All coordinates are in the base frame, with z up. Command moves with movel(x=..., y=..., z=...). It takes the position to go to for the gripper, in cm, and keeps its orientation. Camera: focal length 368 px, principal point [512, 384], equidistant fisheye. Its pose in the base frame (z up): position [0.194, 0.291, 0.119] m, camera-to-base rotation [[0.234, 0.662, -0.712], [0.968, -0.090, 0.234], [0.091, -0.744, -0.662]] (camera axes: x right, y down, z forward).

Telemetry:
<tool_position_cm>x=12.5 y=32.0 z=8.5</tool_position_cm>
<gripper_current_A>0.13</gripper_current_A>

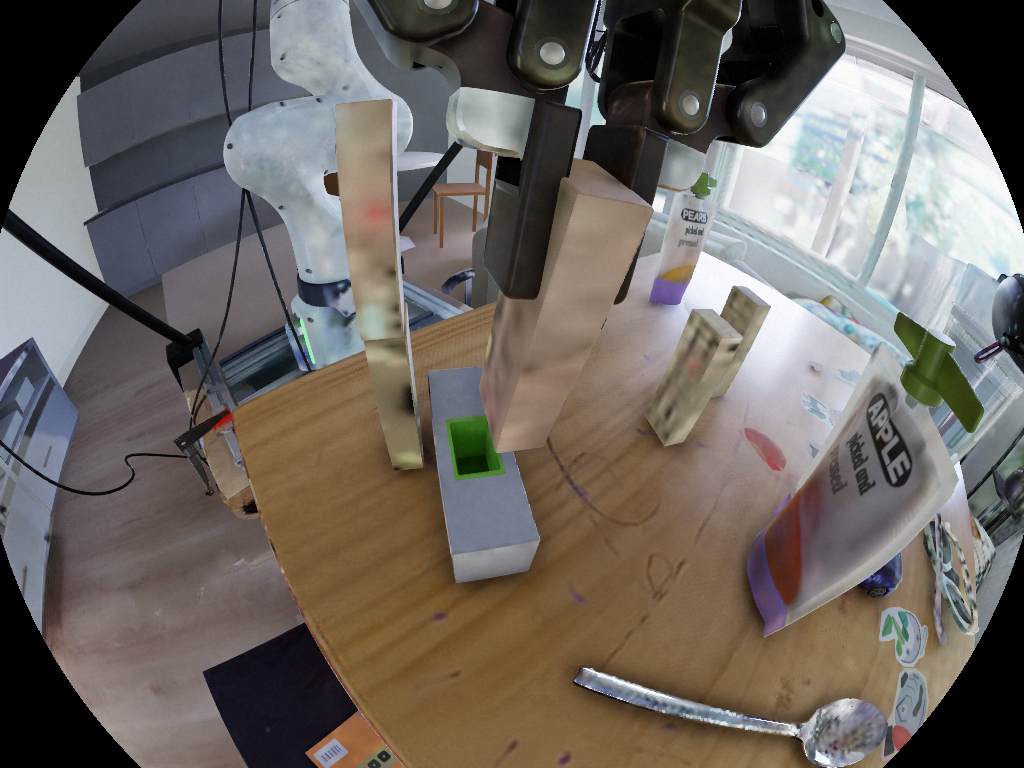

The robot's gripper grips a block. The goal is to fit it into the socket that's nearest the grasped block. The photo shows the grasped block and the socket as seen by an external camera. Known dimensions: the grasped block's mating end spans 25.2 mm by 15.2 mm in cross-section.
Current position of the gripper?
x=12.5 y=32.0 z=8.5

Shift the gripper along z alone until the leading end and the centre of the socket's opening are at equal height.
movel(x=12.5, y=32.0, z=5.4)

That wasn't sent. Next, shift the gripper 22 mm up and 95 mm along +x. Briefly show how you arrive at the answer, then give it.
Now at x=12.5 y=32.0 z=8.5
Move by x=9.5 y=0.0 z=2.2
x: 12.5 + 9.5 = 22.0
y: 32.0 + 0.0 = 32.0
z: 8.5 + 2.2 = 10.7
Answer: movel(x=22.0, y=32.0, z=10.7)
